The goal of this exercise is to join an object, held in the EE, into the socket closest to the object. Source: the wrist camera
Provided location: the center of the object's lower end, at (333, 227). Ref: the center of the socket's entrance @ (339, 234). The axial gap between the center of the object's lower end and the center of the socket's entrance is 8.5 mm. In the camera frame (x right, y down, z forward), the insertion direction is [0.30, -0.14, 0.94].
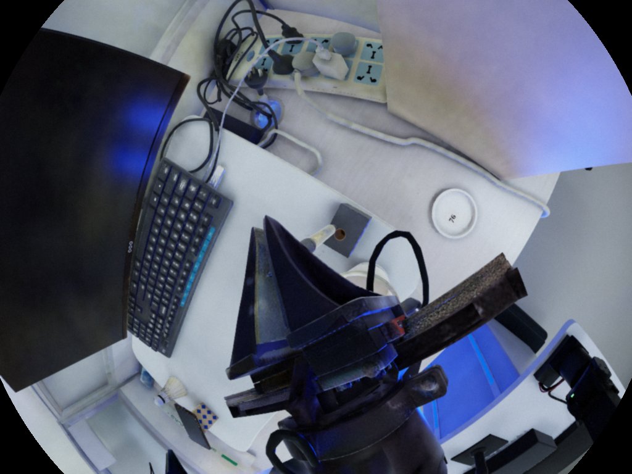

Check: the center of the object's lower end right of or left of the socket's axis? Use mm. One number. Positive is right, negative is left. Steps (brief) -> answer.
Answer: Leading end at (333, 227), socket at (339, 234)
Gap along the axis ≈ 8.5 mm
Pushed straight in, it lands at (335, 226)
Its miss has a component of 4.9 px left
Scale that way ≈ 0.96 px/mm
Offset = 4.9 / 0.96 = 5.1 mm
Answer: -5.1
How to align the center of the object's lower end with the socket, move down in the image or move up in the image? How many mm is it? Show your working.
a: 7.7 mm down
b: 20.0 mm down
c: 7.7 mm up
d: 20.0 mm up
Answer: Leading end at (333, 227), socket at (339, 234)
Gap along the axis ≈ 8.5 mm
Pushed straight in, it lands at (335, 226)
Its miss has a component of 7.5 px up in the image
Scale that way ≈ 0.97 px/mm
Offset = 7.5 / 0.97 = 7.7 mm
Answer: a
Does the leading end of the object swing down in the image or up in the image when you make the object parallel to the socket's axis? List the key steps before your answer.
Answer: Leading end at (333, 227)
50 mm back along its center line: (319, 237)
If it were straight, that would be at (318, 234)
The difference has a component of 3.4 px down in the image
At about 1.26 px/mm, that's 3.4 / 1.26 = 2.7 mm
Its tail end leans asin(2.7 / 50) = 3° that way, so its leading end points up in the image
Answer: down
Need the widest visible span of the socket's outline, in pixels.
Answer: 11 px
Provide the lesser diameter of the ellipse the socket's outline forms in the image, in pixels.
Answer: 11 px
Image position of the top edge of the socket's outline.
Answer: (339, 229)
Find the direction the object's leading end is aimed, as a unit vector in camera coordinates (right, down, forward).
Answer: [0.28, -0.19, 0.94]
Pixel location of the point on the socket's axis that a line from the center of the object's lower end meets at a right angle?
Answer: (338, 235)
